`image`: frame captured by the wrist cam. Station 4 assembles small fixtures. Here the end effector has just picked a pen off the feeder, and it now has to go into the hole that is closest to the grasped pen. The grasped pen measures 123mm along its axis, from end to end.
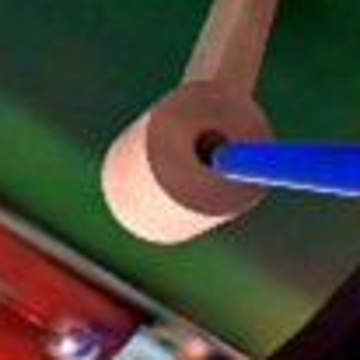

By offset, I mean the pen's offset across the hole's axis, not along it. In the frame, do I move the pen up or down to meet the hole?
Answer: up
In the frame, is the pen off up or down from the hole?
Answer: down
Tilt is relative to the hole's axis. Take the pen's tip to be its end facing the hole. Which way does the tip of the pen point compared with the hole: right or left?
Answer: Left
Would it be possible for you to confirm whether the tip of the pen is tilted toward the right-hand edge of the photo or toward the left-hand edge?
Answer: It is tilted toward the left-hand edge.
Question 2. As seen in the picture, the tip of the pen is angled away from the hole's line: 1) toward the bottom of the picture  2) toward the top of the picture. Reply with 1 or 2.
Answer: 2
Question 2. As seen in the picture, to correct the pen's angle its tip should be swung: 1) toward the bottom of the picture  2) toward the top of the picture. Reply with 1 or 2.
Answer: 1
